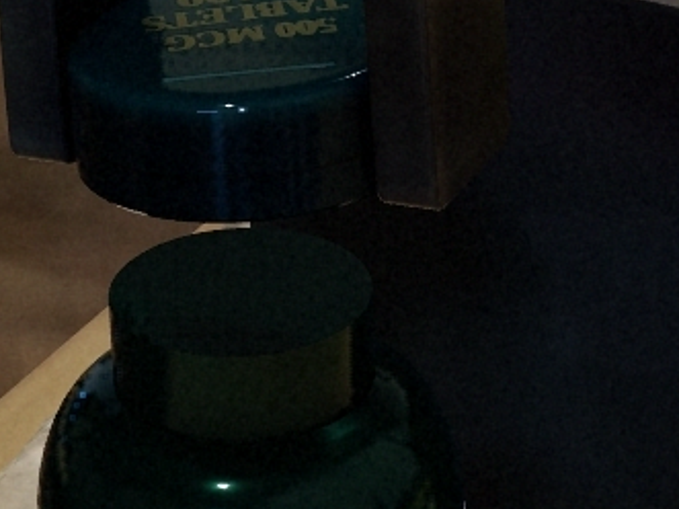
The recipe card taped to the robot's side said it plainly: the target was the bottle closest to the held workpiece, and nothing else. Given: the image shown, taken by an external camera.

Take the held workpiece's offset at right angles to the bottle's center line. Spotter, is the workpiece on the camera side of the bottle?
Yes

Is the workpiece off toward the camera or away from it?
toward

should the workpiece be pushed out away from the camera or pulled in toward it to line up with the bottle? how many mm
pushed out away from the camera, 12.2 mm

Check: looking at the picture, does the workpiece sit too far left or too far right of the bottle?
Too far right

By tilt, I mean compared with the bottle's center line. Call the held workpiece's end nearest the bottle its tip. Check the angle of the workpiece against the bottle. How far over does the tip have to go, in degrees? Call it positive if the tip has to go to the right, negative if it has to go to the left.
-3.0°

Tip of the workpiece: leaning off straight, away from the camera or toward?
Toward

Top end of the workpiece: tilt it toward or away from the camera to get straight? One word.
toward

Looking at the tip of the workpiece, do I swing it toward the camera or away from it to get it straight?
Away
